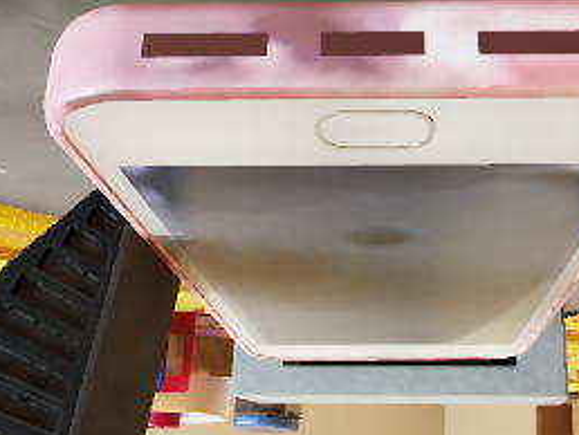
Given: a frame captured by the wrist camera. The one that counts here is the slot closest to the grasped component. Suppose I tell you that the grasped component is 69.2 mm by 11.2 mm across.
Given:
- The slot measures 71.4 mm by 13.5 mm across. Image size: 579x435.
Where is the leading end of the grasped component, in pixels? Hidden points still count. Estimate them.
(386, 339)
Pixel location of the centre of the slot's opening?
(398, 343)
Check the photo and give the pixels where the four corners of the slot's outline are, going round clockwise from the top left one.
(283, 321), (518, 320), (520, 366), (280, 366)
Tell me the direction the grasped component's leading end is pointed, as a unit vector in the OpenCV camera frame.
[0.01, 0.37, 0.93]
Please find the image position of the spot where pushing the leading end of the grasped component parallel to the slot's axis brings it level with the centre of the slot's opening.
(401, 357)
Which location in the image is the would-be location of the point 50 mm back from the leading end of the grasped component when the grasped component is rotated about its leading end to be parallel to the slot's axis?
(354, 302)
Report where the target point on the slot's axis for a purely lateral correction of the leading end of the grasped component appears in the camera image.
(383, 324)
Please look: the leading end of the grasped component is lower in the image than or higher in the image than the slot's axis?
Lower
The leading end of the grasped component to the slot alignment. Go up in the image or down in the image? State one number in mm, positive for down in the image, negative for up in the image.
-4
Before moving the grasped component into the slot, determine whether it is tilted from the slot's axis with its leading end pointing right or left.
Left
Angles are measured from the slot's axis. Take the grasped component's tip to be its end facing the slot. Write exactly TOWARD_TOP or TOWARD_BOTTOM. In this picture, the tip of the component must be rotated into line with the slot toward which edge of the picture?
TOWARD_TOP
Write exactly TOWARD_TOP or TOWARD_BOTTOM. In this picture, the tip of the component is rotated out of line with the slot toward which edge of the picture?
TOWARD_BOTTOM
